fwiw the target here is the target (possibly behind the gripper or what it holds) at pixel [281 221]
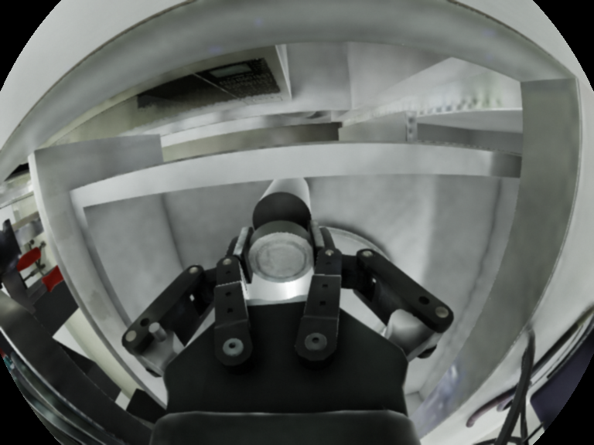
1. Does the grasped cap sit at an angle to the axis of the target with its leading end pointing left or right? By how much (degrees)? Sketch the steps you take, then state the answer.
Leading end at (280, 247)
10 mm back along its center line: (281, 257)
If it were straight, that would be at (279, 254)
The difference has a component of 2.4 px right
At about 1.66 px/mm, that's 2.4 / 1.66 = 1.4 mm
Its rear end leans asin(1.4 / 10) = 8° that way, so its leading end points left
So: 8° left
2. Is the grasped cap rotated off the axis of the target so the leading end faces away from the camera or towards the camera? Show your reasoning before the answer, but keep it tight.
If it were straight, the grasped cap would be seen about 28° from end-on
It's seen about 39° from end-on
Its rear end leans 39 - 28 = 11° away from the camera, so its leading end points towards the camera
So: Towards
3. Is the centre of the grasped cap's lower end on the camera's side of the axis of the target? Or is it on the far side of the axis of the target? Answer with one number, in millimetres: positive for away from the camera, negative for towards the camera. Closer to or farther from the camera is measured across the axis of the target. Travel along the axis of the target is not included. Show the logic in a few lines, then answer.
Leading end at (280, 247), target at (281, 221)
Gap along the axis ≈ 12.7 mm
Pushed straight on, it lands at (282, 238)
Its miss has a component of 17.0 px away from the camera
Scale that way ≈ 1.34 px/mm
Offset = 17.0 / 1.34 = 12.7 mm
So: +12.7
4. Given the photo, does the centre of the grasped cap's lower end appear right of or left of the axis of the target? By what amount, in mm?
3.1 mm right
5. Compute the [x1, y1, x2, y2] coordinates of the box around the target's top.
[252, 191, 311, 247]
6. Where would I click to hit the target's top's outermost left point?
(252, 214)
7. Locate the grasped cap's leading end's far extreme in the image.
(275, 268)
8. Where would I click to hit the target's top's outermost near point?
(288, 192)
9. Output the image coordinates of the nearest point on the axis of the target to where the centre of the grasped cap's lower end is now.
(279, 228)
